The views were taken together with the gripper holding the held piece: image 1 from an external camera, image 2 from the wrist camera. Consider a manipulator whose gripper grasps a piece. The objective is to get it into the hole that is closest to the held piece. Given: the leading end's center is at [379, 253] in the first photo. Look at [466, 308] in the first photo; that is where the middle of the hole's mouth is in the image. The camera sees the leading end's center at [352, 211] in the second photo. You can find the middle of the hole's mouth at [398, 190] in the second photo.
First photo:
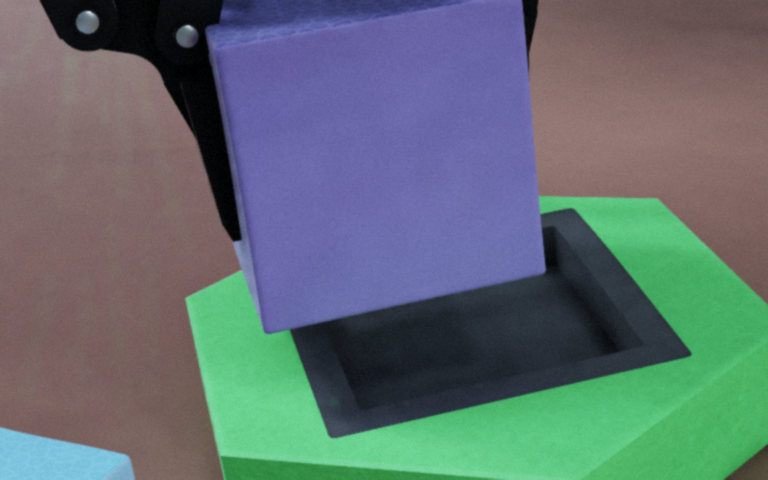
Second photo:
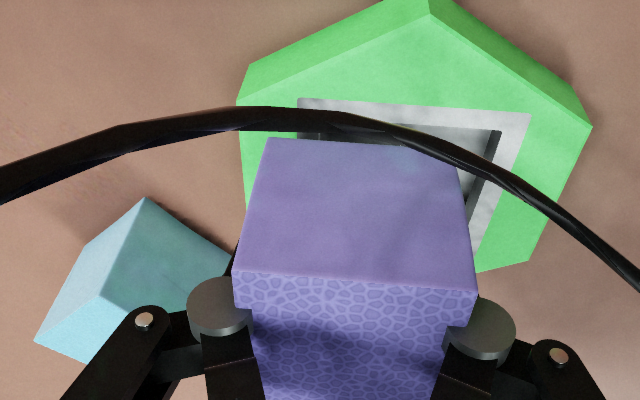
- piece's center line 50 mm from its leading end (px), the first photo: [348, 35]
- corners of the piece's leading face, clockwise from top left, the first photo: [229, 234], [473, 184], [553, 274], [263, 337]
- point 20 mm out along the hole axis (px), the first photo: [458, 230]
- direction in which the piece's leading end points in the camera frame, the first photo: [0.13, 0.92, 0.38]
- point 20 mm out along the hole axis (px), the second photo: [399, 227]
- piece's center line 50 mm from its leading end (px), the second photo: [346, 323]
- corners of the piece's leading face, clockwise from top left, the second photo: [266, 135], [452, 148], [422, 274], [271, 261]
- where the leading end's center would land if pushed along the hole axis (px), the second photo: [353, 180]
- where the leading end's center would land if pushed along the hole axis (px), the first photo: [388, 318]
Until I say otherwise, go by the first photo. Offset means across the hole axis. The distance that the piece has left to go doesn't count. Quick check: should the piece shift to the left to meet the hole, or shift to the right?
It should shift to the right.
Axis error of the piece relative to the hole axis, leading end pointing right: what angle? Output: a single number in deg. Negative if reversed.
1
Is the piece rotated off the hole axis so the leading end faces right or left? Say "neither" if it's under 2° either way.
neither
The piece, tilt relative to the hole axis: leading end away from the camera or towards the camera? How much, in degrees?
towards, 4°
